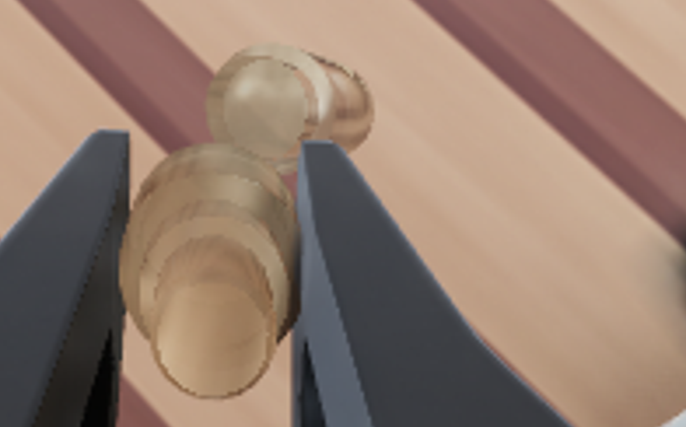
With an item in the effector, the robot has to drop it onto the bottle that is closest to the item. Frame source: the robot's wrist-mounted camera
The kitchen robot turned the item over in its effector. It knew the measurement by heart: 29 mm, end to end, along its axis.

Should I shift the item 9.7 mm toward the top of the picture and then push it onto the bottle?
Not yet. Tilt the item's tail end 10.5° left and 8.4° toward the top of the picture, pivoting on its leading end. Then make that move, and guide it straight on.
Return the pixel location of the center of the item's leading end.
(214,228)
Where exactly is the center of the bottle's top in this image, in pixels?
(255,108)
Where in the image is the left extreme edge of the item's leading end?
(129,230)
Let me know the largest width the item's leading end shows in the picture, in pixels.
175
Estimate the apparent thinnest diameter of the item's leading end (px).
167
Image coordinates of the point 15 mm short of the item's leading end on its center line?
(213,277)
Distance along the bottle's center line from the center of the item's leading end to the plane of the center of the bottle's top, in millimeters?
Can't tell exactly from nearly end-on: about 20 to 35 mm. A side view would settle it.
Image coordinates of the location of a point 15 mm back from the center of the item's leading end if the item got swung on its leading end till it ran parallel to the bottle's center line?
(174,245)
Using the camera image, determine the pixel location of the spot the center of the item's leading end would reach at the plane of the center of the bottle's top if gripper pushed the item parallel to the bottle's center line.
(259,209)
